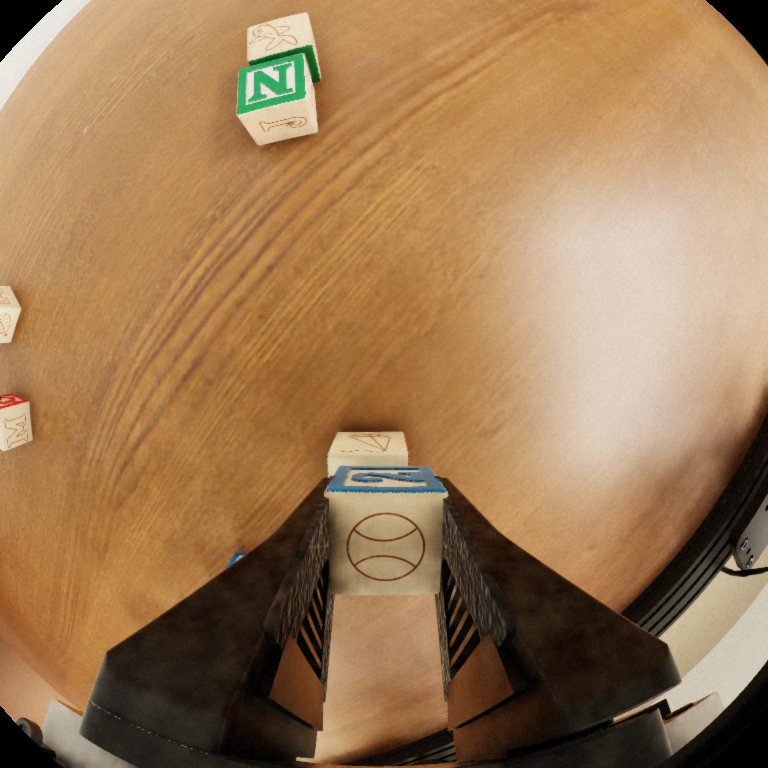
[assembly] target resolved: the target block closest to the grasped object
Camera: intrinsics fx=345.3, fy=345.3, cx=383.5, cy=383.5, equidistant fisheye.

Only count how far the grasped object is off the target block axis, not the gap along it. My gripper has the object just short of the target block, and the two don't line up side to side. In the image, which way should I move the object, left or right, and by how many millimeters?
Left, 5.6 mm

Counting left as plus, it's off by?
-5.6 mm

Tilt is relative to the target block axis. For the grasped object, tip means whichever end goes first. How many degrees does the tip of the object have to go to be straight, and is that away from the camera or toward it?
10°, toward the camera

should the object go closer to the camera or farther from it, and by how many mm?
farther from the camera, 1.6 mm

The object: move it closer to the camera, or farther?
Farther
